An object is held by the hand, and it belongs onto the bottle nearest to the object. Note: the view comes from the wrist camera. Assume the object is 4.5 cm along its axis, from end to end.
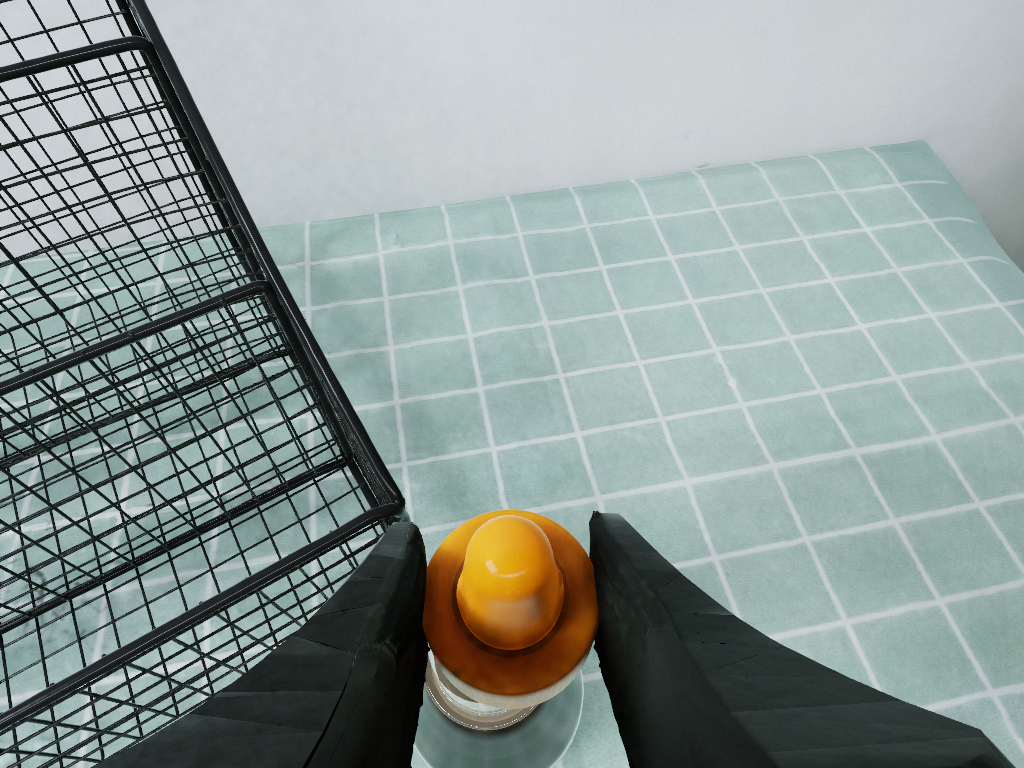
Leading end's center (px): (510, 615)
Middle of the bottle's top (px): (487, 650)
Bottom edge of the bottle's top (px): (486, 713)
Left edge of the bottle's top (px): (432, 650)
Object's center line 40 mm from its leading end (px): (509, 557)
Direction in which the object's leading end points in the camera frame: [0.00, 0.51, 0.86]
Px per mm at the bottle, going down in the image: 4.6
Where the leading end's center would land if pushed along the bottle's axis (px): (510, 651)
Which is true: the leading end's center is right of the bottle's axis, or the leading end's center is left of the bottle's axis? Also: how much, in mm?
Right, 5.4 mm
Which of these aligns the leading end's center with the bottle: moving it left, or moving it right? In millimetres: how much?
Left, 5.4 mm
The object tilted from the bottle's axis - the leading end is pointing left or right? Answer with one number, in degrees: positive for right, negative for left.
0.5
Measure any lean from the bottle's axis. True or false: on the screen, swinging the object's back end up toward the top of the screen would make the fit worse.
False
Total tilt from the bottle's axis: 2.9°
